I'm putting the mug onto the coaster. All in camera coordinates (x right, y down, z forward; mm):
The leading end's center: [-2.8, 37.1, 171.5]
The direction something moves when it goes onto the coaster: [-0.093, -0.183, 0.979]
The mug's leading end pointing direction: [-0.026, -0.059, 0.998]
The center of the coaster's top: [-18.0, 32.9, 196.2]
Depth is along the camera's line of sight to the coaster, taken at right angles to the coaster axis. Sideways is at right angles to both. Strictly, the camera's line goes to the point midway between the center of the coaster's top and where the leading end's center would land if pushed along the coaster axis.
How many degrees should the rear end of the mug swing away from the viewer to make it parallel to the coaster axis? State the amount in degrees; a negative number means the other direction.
7
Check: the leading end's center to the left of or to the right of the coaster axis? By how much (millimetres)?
13 mm right
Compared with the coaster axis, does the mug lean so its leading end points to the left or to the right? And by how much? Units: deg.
3° right
